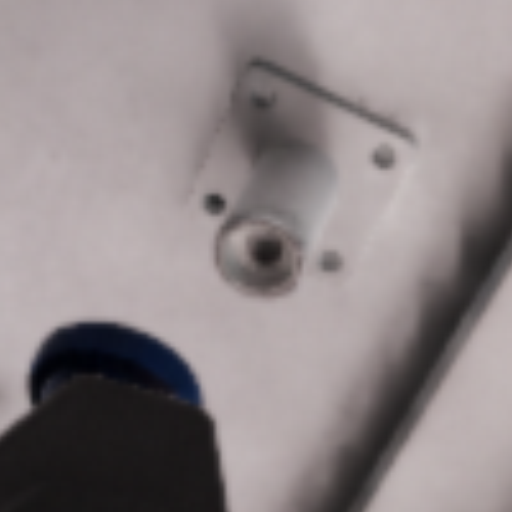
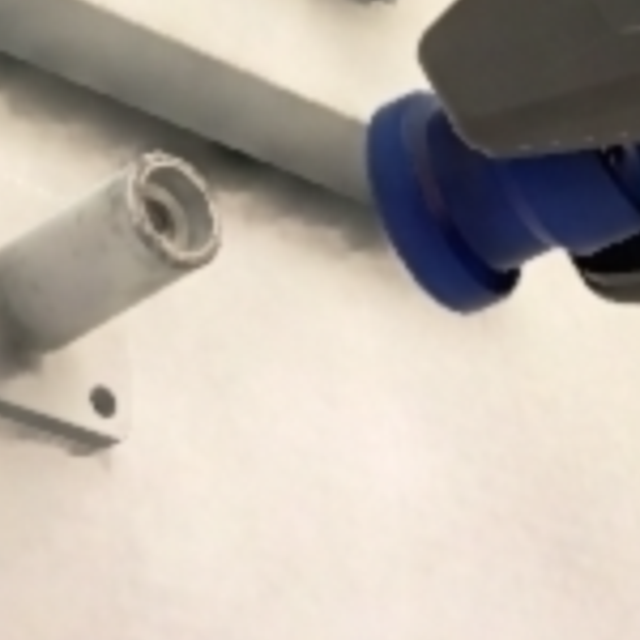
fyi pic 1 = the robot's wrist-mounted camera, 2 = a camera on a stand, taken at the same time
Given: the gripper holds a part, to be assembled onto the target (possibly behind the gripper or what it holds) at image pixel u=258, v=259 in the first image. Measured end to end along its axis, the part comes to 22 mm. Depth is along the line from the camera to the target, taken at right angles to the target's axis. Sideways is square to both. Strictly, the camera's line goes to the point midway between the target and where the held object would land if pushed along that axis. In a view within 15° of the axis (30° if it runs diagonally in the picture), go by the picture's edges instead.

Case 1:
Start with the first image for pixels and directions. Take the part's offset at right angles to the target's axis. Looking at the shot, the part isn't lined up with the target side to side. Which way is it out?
Left
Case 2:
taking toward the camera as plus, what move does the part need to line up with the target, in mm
+5.9 mm
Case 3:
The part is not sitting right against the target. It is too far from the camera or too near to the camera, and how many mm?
Too far from the camera, by 5.9 mm.
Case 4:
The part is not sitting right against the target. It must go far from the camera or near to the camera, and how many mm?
Near to the camera, by 5.9 mm.
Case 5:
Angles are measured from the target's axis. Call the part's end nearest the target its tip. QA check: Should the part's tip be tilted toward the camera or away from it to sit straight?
The tip should be tilted 15° away from the camera.
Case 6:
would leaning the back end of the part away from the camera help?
no
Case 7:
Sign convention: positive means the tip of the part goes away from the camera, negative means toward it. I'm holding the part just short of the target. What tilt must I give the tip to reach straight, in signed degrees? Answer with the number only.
15
